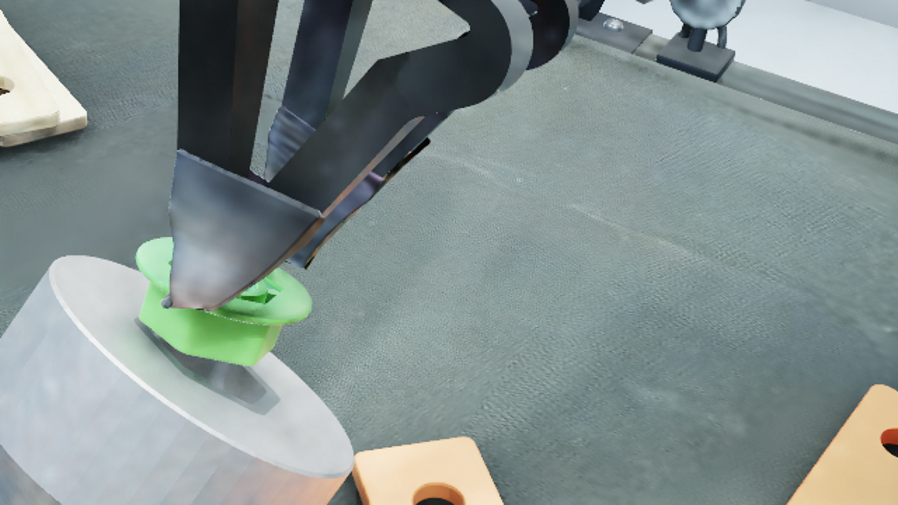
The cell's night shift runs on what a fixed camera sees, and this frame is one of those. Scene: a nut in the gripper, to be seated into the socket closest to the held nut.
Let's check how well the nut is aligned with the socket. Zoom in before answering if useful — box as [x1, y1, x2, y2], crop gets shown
[20, 205, 320, 505]
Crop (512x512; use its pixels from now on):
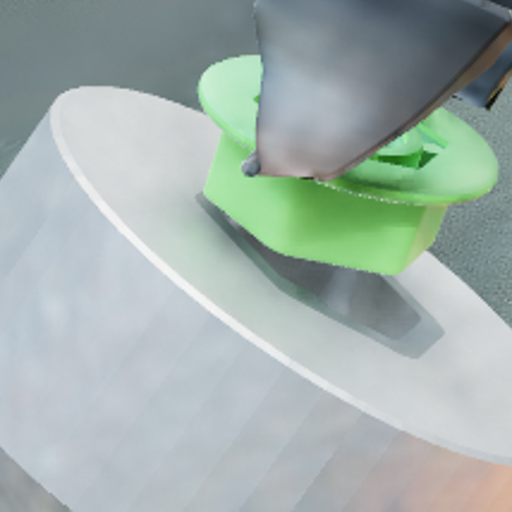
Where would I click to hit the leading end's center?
(320,218)
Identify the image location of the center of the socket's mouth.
(323,266)
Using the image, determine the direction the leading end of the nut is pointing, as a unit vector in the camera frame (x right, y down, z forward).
[-0.35, 0.90, 0.27]
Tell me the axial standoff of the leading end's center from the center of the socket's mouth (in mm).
5.9
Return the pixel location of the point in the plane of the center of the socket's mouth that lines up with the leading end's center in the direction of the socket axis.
(290,259)
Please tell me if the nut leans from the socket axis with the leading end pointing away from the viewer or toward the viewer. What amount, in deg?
8° away
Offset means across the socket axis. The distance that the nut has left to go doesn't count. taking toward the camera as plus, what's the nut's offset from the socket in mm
+5.4 mm
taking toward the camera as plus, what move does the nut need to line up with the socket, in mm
-5.4 mm
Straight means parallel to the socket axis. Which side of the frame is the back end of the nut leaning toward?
Left
